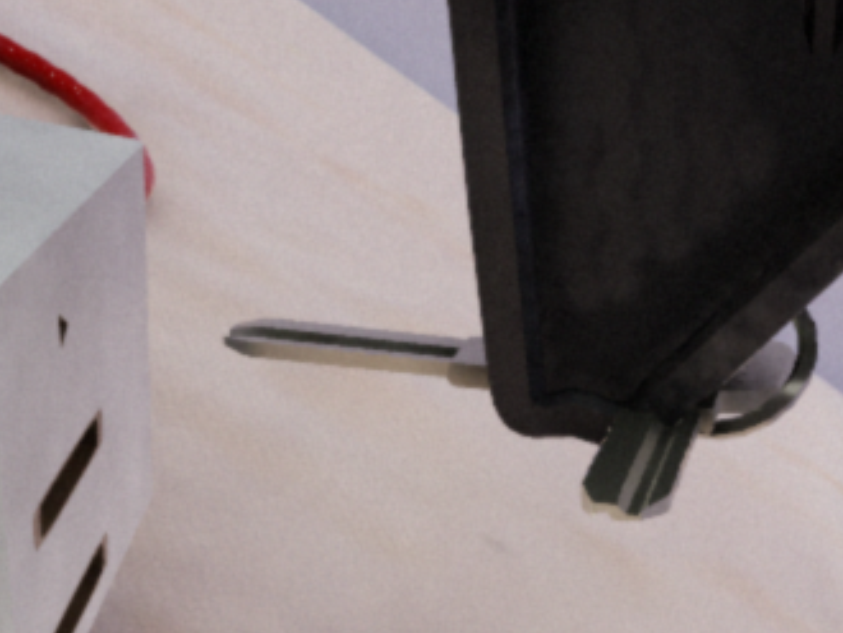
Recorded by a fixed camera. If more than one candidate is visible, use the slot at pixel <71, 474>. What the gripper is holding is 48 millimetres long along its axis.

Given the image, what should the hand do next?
Swing the held object's back end 13.3° further from the camera, pivoting on its leading end. Move the held object 12.5 mm toward the bottom of the picture and 3.2 mm nearer to the camera. Then slide it straight in.
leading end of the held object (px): (230, 335)
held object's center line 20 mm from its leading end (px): (481, 362)
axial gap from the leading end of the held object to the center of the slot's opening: 10.2 mm
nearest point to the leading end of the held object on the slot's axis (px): (216, 489)
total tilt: 13.4°
